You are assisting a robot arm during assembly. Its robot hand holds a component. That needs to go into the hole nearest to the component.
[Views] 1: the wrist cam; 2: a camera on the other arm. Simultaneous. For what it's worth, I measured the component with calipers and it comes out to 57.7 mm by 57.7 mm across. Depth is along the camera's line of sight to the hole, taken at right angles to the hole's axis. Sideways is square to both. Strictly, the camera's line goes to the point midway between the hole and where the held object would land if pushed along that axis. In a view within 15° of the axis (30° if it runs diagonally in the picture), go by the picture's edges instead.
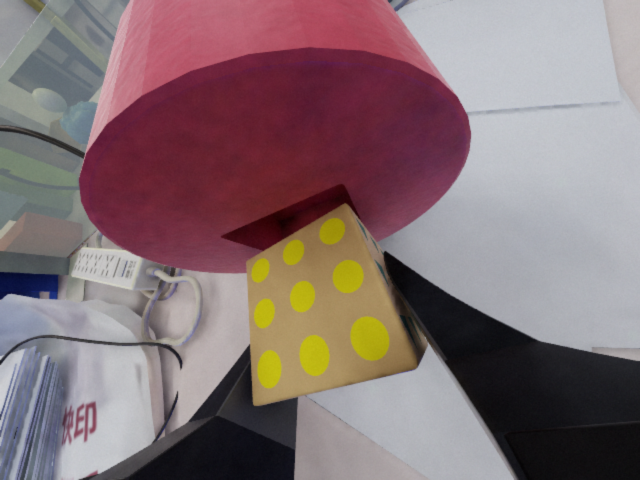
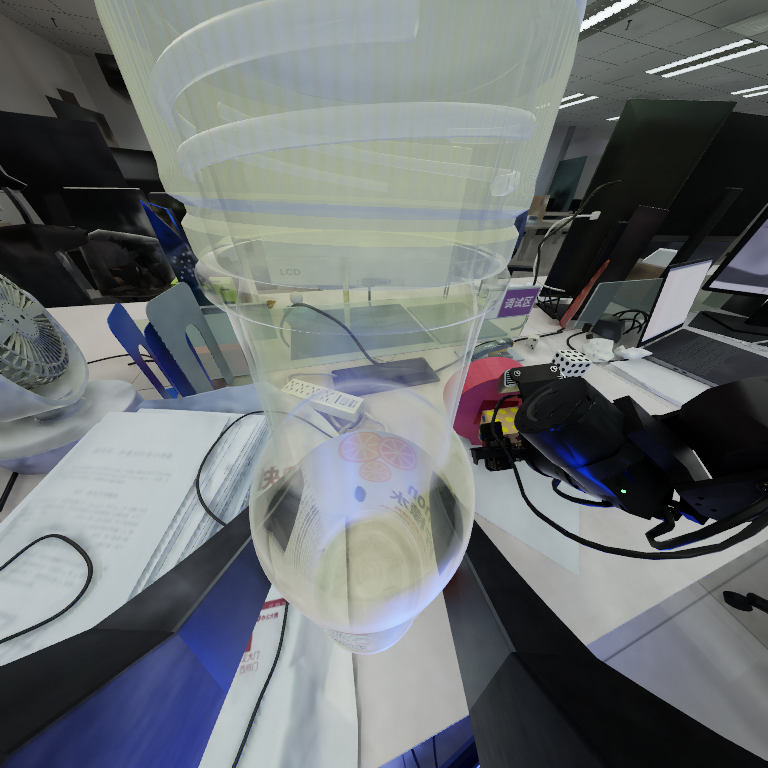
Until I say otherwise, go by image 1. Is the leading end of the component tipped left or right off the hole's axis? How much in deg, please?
Left, 1.7°
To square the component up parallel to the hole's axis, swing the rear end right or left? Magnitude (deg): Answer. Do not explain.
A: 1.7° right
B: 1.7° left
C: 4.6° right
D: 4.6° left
B
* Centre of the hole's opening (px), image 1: (305, 233)
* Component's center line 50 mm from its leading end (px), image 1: (349, 351)
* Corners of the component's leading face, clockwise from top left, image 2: (481, 410), (516, 406), (510, 433), (477, 437)
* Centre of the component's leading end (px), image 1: (321, 252)
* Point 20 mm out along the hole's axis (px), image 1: (313, 268)
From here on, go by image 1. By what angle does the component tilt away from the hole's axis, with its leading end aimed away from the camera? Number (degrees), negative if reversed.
11.4
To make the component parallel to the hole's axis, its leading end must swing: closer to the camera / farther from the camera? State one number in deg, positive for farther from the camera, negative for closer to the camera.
-11.4
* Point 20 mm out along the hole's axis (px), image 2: (499, 422)
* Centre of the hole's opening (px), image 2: (495, 413)
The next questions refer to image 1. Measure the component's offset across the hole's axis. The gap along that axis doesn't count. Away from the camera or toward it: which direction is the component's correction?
Toward the camera.
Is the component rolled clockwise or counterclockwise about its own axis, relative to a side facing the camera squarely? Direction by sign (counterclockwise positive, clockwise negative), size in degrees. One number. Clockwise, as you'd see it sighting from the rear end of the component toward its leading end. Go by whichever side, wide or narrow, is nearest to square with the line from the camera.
23.0
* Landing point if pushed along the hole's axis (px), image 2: (494, 417)
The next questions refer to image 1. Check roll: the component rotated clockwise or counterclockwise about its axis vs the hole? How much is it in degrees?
Counterclockwise, 6.6°
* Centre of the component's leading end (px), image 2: (496, 422)
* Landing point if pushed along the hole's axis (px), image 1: (317, 236)
